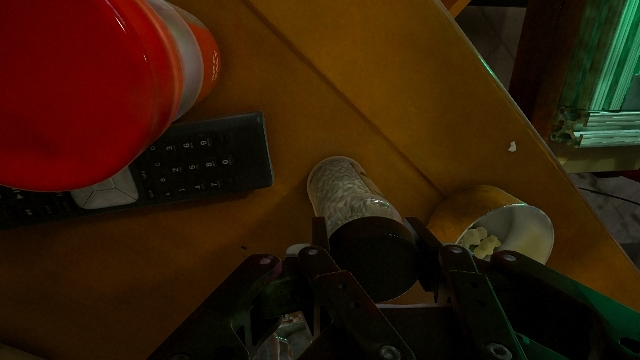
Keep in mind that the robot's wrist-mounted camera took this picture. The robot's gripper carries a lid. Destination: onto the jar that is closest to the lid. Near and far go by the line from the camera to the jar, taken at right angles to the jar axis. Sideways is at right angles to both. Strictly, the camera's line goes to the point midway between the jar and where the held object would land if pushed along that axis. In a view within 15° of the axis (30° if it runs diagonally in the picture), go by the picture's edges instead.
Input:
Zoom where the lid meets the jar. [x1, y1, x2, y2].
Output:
[250, 150, 430, 330]
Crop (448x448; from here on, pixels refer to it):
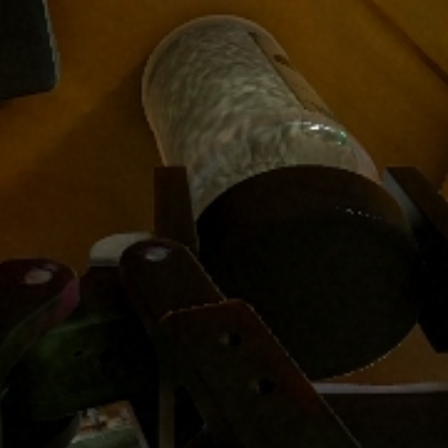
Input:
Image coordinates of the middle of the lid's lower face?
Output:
x=297, y=255
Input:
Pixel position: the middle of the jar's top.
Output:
x=285, y=218
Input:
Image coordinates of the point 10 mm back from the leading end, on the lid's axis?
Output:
x=305, y=292
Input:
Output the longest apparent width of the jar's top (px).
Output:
205
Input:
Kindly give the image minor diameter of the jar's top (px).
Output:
167
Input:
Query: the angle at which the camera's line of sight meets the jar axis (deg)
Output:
37
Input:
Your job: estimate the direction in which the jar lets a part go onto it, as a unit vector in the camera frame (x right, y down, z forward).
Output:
[-0.16, -0.38, 0.91]
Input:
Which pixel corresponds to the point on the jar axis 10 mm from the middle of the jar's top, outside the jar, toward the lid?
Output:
x=299, y=245
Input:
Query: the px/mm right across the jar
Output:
4.7
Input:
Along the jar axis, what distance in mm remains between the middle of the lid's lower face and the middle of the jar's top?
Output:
12.4 mm
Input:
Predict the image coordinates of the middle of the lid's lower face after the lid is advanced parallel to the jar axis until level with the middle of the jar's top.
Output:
x=279, y=220
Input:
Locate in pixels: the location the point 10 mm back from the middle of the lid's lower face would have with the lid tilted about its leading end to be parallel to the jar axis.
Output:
x=313, y=286
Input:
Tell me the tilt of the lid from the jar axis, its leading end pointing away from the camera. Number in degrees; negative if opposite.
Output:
-3
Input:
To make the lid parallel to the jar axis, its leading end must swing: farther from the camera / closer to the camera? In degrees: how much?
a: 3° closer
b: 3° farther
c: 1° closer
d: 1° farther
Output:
b
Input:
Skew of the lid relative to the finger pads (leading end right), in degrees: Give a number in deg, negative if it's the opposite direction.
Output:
0
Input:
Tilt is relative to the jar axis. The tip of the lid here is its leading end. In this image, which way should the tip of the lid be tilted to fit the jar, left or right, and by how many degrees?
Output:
Left, 10 degrees
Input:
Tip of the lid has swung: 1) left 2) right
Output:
2
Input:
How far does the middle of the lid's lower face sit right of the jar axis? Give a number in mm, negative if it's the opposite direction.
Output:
-1.4
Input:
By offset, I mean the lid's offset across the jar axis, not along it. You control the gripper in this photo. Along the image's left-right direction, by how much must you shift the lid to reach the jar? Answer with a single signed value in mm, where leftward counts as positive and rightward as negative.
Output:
-1.4 mm
